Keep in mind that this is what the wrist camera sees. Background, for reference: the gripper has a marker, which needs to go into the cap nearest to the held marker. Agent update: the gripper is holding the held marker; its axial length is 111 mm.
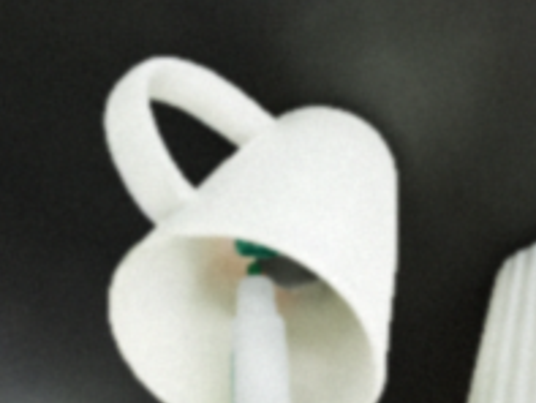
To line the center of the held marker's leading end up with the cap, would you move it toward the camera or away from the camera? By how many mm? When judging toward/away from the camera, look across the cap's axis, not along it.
Unclear from this view: somewhere between 9.0 mm toward and 6.0 mm away. A closer look or another angle would help.
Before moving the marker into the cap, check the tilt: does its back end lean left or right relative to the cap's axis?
right
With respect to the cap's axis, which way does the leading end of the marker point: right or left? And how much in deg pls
4.5 degrees left
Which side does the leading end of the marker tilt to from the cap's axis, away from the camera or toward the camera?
away
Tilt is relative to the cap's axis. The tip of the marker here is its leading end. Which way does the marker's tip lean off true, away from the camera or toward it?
Away
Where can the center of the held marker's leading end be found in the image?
[254, 263]
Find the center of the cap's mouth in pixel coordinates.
[259, 252]
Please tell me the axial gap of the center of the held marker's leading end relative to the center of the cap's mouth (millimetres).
2.8
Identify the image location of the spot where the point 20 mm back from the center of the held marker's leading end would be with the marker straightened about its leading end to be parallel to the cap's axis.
[251, 323]
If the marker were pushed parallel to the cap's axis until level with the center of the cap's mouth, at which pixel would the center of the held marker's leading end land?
[254, 255]
